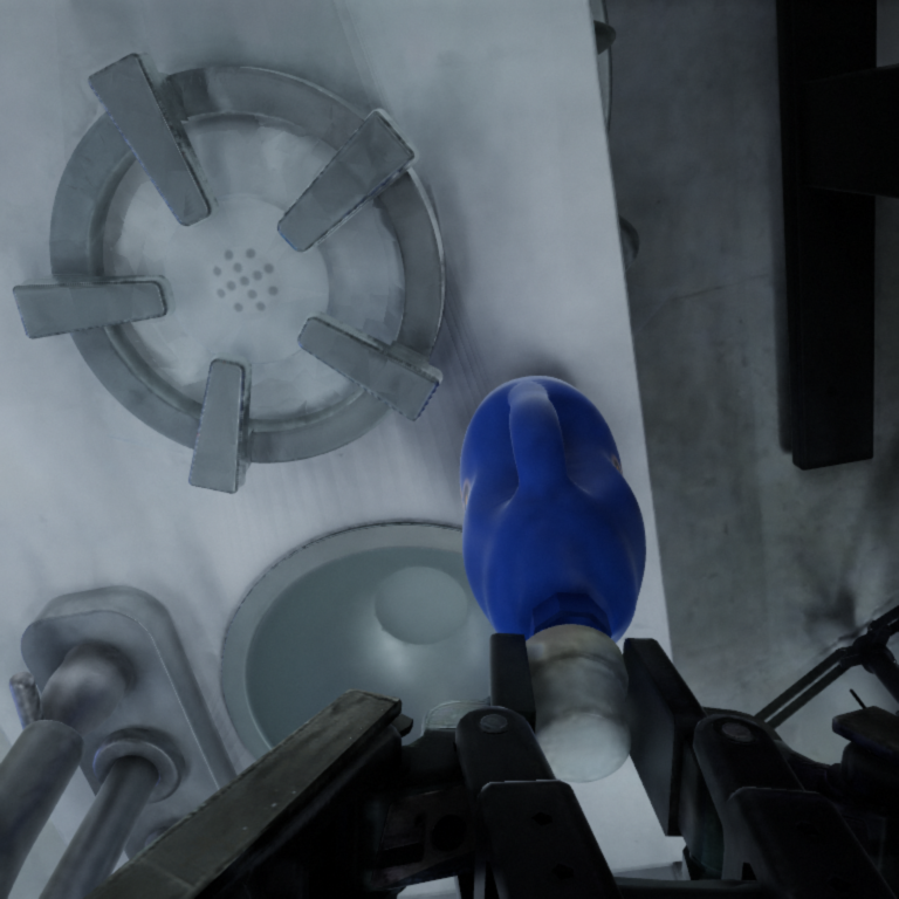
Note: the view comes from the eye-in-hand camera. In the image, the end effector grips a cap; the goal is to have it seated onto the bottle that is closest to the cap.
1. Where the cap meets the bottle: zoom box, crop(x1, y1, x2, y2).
crop(410, 520, 680, 790)
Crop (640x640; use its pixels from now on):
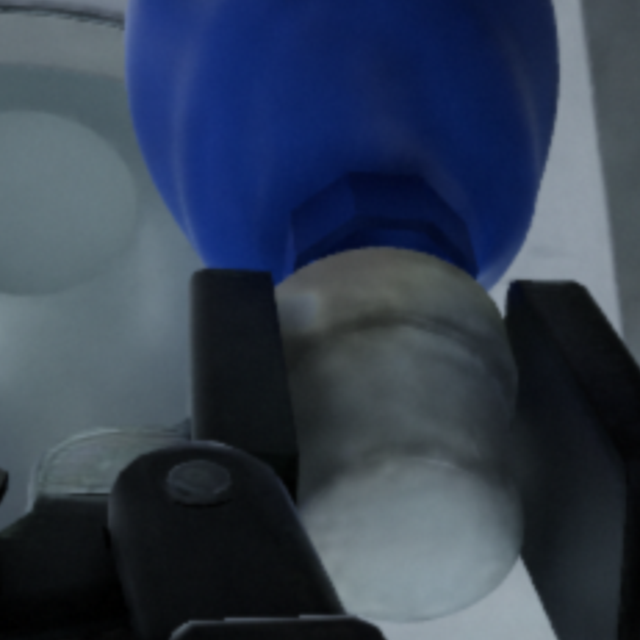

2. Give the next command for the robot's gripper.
Move the cap 1.8 mm right and 3.8 mm to the far side. Then slide it straight on.

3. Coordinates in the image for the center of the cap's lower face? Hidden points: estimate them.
(374, 351)

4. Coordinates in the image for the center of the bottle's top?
(383, 295)

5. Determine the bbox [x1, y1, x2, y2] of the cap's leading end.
[242, 243, 507, 454]

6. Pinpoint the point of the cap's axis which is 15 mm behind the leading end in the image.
(394, 466)

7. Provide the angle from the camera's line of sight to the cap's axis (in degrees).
40

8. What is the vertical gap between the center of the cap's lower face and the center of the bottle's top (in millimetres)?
13.0

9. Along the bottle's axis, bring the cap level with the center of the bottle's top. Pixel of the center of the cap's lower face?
(359, 267)

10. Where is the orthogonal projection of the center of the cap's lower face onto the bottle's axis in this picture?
(399, 380)
